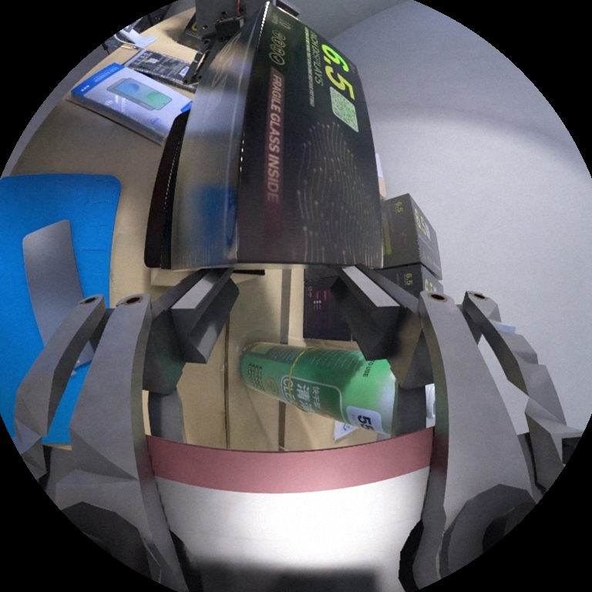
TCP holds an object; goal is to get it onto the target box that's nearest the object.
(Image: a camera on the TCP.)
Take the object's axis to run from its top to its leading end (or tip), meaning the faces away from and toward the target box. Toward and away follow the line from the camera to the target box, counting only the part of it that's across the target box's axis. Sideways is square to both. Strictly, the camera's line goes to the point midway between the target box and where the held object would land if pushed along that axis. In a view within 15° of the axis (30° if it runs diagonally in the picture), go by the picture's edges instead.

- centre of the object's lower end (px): (234, 165)
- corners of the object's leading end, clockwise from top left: (199, 80), (280, 111), (279, 269), (170, 271)
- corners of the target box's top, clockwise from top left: (190, 107), (264, 135), (265, 275), (158, 269)
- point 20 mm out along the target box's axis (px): (232, 169)
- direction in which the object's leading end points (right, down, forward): [-0.68, -0.07, 0.73]
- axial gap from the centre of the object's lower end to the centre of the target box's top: 25.3 mm
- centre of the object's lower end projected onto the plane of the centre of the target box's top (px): (221, 180)
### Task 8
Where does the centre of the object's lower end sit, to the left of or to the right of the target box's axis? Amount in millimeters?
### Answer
left, 0.4 mm
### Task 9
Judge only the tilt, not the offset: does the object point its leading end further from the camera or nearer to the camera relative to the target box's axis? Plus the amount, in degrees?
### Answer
further, 7°
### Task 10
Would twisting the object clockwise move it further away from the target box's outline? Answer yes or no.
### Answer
No
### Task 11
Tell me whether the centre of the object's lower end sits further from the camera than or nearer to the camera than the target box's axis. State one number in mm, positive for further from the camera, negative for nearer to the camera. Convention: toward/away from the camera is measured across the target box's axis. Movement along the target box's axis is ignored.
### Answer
0.1
